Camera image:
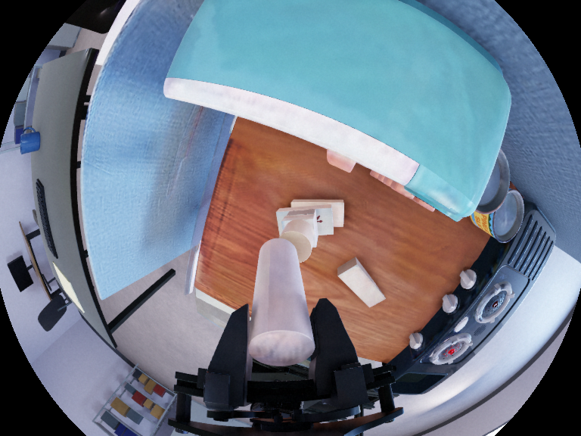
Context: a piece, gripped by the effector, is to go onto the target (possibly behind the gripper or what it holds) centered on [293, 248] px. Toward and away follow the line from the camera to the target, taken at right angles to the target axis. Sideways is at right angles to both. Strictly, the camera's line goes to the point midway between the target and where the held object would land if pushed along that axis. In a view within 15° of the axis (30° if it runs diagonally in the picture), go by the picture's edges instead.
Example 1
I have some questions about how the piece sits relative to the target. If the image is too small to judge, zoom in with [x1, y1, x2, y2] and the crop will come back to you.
[180, 190, 370, 380]
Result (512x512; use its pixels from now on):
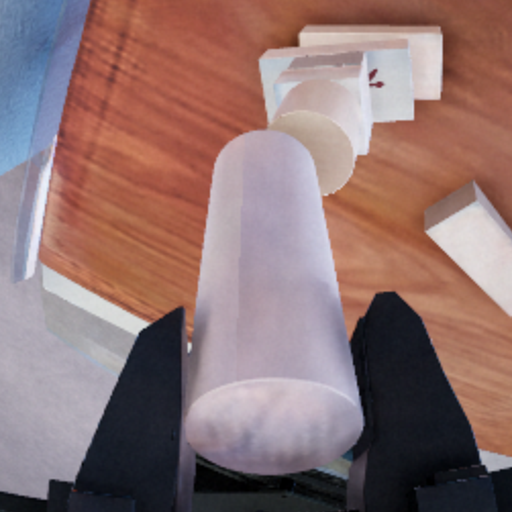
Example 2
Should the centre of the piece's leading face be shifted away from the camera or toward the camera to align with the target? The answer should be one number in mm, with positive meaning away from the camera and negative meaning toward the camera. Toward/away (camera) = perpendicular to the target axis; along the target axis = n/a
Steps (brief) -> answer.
Leading end at (264, 175), target at (306, 156)
Gap along the axis ≈ 9.0 mm
Pushed straight on, it lands at (271, 161)
Its miss has a component of 18.3 px away from the camera
Scale that way ≈ 2.84 px/mm
Offset = 18.3 / 2.84 = 6.4 mm
So: -6.4
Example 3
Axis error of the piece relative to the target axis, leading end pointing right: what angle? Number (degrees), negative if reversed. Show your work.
Leading end at (264, 175)
50 mm back along its center line: (267, 287)
If it were straight, that would be at (210, 282)
The difference has a component of 54.0 px right
At about 4.61 px/mm, that's 54.0 / 4.61 = 11.7 mm
Its back end leans asin(11.7 / 50) = 14° that way, so its leading end points left
So: -14
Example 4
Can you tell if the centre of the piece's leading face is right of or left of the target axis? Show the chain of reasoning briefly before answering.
Leading end at (264, 175), target at (306, 156)
Gap along the axis ≈ 9.0 mm
Pushed straight on, it lands at (271, 161)
Its miss has a component of 29.8 px left
Scale that way ≈ 3.28 px/mm
Offset = 29.8 / 3.28 = 9.1 mm
So: left
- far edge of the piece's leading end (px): (248, 214)
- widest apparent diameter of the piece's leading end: 101 px
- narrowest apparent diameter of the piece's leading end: 87 px
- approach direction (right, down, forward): [0.18, -0.32, 0.93]
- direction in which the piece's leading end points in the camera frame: [-0.07, -0.33, 0.94]
